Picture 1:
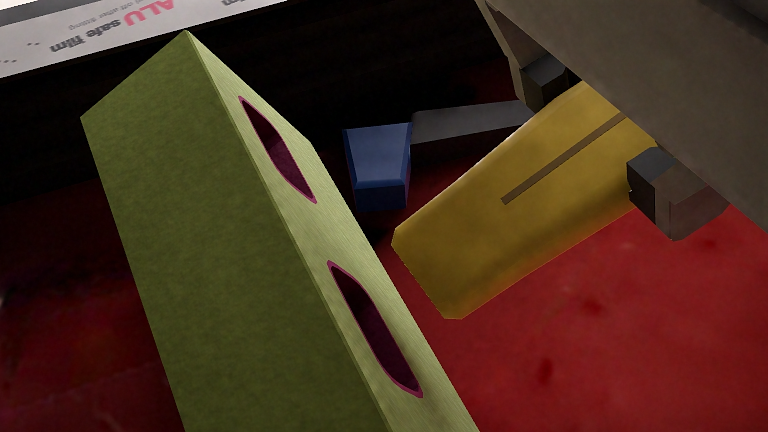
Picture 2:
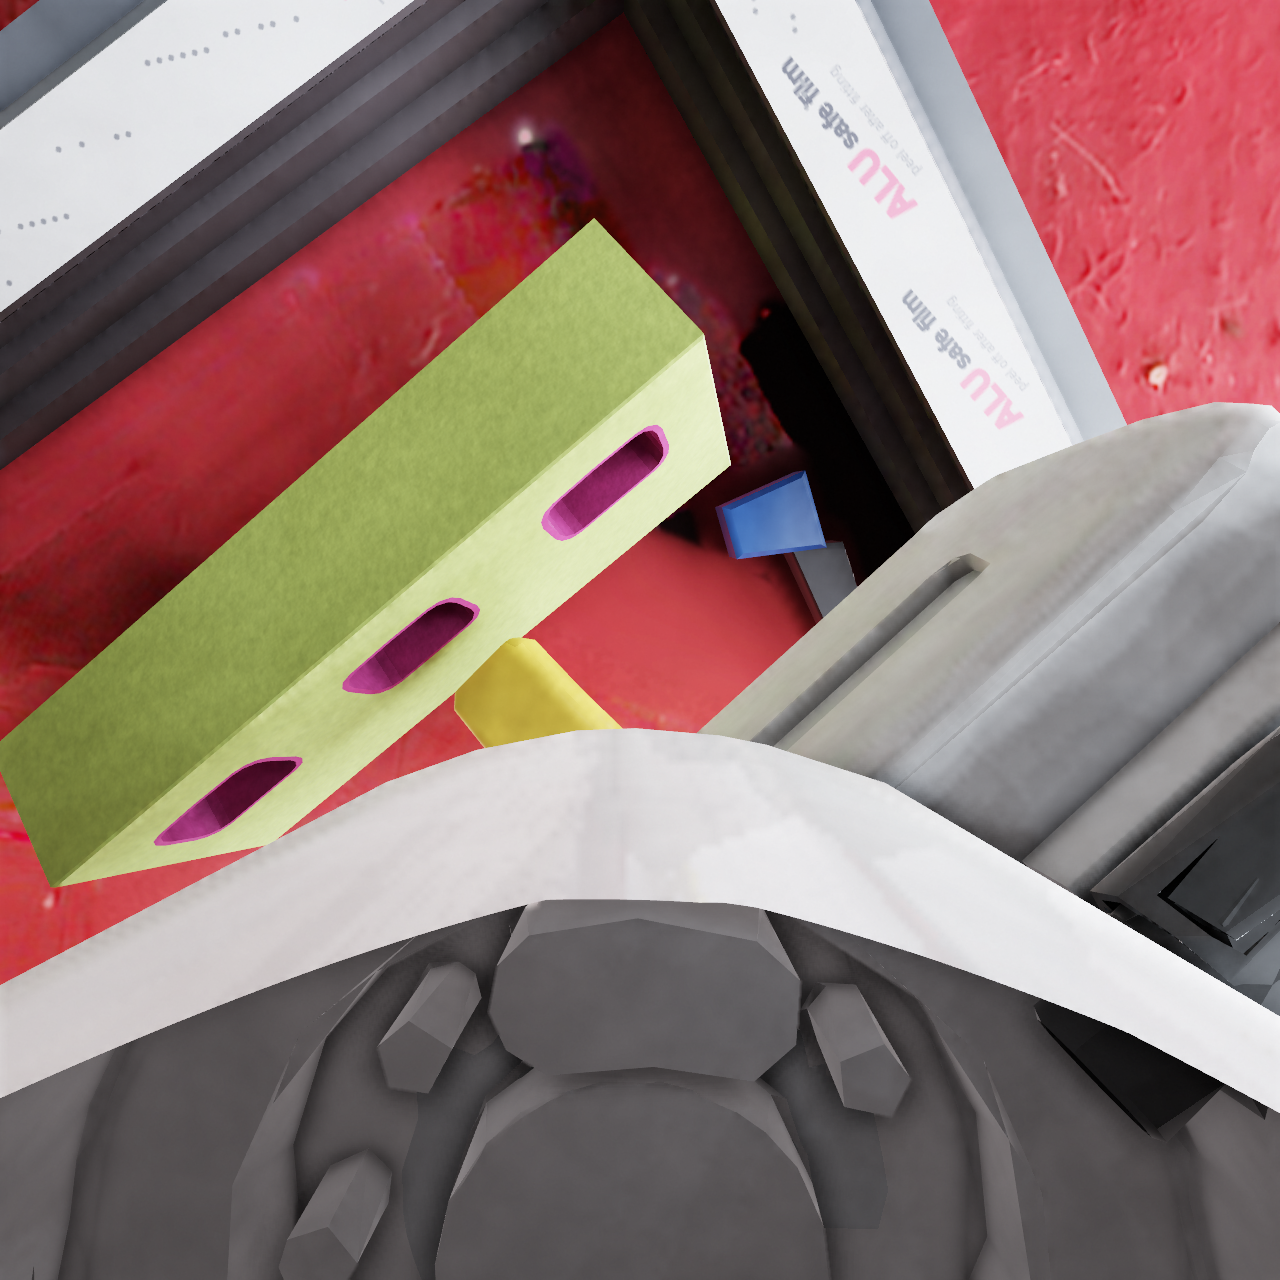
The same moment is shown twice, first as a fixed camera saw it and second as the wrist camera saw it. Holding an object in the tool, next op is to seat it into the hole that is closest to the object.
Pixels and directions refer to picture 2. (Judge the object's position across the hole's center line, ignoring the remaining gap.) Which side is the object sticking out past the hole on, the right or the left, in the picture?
right
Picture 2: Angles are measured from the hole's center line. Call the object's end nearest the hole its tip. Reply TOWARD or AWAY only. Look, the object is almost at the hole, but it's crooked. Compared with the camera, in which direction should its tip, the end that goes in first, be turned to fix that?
AWAY
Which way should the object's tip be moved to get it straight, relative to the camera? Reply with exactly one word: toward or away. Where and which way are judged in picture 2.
away
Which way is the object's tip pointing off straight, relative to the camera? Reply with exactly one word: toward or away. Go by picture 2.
toward
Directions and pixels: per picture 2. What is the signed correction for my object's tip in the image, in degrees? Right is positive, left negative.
6°
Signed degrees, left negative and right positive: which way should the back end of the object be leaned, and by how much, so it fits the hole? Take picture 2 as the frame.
-6°
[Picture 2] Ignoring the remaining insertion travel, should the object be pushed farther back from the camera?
No.
